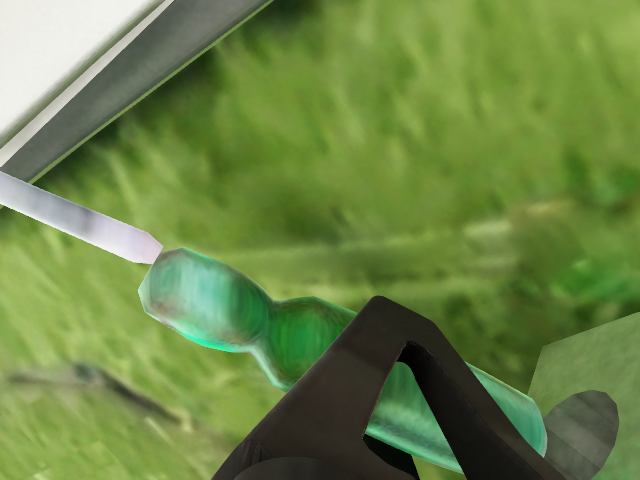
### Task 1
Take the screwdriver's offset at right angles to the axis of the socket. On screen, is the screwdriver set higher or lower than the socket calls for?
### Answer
lower

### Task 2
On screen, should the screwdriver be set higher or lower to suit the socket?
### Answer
higher

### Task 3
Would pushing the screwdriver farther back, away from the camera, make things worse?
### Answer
Yes

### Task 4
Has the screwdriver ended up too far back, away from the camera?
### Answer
Yes

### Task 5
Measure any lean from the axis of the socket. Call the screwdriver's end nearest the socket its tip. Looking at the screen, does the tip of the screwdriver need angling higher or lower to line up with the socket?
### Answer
Lower

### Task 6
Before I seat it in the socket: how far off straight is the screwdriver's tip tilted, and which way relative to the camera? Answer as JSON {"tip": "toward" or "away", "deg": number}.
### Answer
{"tip": "away", "deg": 2}

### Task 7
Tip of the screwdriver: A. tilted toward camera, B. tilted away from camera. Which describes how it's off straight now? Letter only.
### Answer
B

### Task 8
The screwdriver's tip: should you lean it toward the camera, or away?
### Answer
toward
